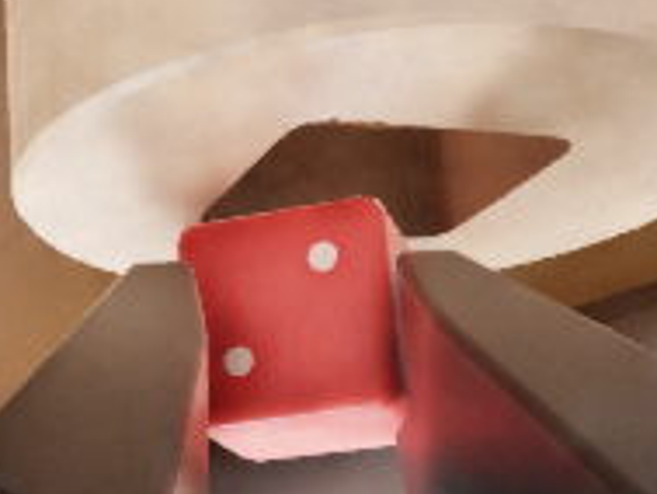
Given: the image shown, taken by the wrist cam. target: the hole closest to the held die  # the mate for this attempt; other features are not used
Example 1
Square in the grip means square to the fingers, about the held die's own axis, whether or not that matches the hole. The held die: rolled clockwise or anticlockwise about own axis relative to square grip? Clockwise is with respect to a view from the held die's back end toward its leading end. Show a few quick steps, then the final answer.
Across its leading end, its midline runs from [200, 250] to [400, 217]
Square in the fingers, that would run from [195, 240] to [400, 228]
So it's rolled about 19° anticlockwise
Answer: Anticlockwise
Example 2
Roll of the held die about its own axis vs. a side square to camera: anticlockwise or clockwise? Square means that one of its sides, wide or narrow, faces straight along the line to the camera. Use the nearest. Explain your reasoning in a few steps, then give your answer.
Across its leading end, its midline runs from [200, 250] to [400, 217]
Square to the camera, that would run from [195, 244] to [401, 224]
So it's rolled about 12° anticlockwise
Answer: Anticlockwise
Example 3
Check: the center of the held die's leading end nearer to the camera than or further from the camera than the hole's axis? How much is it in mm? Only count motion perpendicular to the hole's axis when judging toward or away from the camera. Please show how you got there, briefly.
Leading end at [297, 234], hole at [377, 185]
Gap along the axis ≈ 0.7 mm
Pushed straight in, it lands at [297, 224]
Its miss has a component of 30.6 px further from the camera
Scale that way ≈ 4.99 px/mm
Offset = 30.6 / 4.99 = 6.1 mm
Answer: 6.1 mm further
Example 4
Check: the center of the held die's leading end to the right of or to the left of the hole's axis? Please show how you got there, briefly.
Leading end at [297, 234], hole at [377, 185]
Gap along the axis ≈ 0.7 mm
Pushed straight in, it lands at [297, 224]
Its miss has a component of 84.3 px to the left
Scale that way ≈ 15.23 px/mm
Offset = 84.3 / 15.23 = 5.5 mm
Answer: Left
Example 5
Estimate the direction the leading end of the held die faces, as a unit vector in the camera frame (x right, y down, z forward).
[-0.05, -0.95, 0.31]
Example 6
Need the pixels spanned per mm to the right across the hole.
15.8
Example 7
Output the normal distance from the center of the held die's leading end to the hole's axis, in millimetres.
8.3
